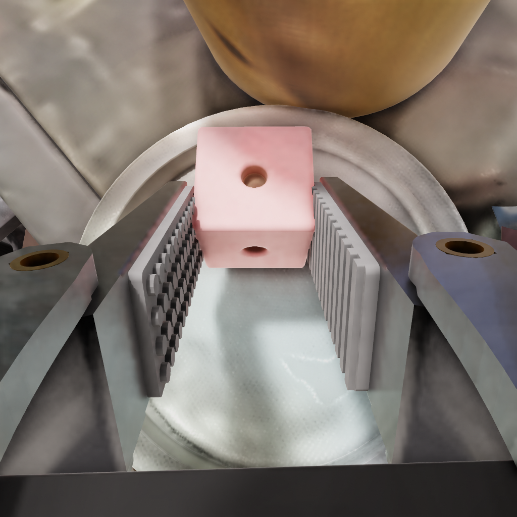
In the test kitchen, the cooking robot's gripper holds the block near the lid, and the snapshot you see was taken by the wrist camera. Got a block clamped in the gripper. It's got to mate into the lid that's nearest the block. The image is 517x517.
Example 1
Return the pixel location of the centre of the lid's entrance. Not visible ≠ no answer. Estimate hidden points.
(266, 291)
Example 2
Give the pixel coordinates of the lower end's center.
(255, 224)
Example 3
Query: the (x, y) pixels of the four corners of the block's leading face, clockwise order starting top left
(210, 183), (301, 183), (304, 269), (206, 269)
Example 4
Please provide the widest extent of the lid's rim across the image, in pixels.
359
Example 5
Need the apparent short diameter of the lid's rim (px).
354
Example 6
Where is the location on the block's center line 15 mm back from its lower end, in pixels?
(255, 202)
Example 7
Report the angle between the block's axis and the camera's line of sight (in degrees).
25
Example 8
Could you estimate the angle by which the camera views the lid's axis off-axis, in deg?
8
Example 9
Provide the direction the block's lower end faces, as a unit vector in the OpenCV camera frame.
[0.01, 0.34, 0.94]
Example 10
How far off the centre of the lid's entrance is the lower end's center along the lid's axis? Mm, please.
Hard to tell when looking along the axis: probably 0 to 7 mm. A look from the side would help.
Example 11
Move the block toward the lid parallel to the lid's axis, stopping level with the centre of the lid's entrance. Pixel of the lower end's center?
(257, 229)
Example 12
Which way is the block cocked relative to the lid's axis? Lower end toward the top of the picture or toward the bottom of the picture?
down
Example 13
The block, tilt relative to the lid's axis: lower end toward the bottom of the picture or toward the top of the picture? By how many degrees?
8 degrees down
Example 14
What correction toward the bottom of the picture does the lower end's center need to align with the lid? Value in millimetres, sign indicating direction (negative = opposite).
+20.4
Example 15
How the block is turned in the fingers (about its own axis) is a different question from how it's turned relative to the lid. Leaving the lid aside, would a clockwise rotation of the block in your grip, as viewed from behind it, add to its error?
Yes
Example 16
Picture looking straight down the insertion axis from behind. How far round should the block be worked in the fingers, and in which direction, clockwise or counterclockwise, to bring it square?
2° counterclockwise
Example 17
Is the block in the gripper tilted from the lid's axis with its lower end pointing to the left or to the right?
left
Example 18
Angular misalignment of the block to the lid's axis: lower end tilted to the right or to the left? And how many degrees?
5 degrees left
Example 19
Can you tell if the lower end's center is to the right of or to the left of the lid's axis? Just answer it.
left
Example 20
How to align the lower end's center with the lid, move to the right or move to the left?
right
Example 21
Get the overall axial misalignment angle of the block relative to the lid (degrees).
9
